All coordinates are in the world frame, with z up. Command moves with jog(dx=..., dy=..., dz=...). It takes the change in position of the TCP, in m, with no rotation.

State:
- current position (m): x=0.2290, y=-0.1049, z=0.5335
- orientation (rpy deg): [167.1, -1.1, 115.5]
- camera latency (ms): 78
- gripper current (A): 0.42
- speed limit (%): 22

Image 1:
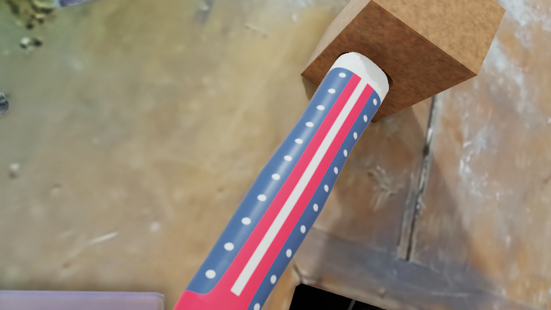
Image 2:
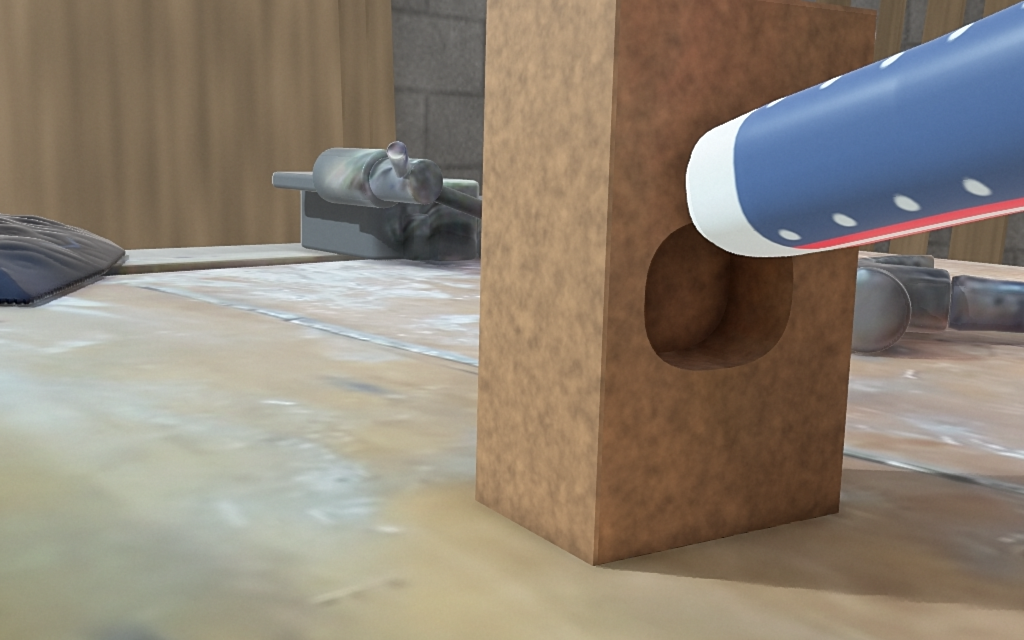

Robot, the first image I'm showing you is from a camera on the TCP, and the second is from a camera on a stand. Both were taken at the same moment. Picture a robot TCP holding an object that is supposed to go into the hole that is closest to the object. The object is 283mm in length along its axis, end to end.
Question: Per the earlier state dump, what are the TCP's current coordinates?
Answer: x=0.2290, y=-0.1049, z=0.5335

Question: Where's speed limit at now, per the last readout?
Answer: 22%
